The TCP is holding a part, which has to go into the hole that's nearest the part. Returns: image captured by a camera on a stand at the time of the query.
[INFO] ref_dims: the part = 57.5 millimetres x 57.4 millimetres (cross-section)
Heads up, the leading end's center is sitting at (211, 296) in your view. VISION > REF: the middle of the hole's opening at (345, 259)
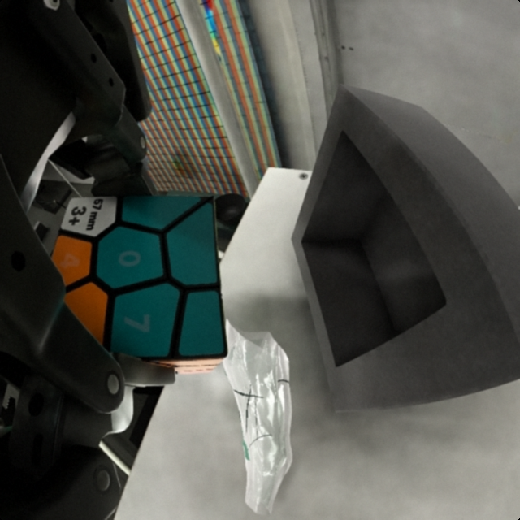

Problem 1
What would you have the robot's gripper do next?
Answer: Tilt the part's rear end 3.2 deg toward the bottom of the picture and 7.3 deg further from the camera, pivoting on its leading end. Turn it 4.7 deg anticlockwise, as seen from its rear end. Move the part 9.0 mm toward the top of the picture and 28.1 mm nearer to the camera. Then guide it straight in.
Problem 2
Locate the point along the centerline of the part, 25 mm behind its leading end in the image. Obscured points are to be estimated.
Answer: (150, 297)
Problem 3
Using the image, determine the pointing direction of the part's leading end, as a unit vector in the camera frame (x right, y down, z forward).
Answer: [0.96, 0.00, 0.30]
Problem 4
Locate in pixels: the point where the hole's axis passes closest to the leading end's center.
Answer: (207, 270)
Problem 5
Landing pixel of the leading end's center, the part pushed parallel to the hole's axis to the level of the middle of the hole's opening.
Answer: (316, 286)
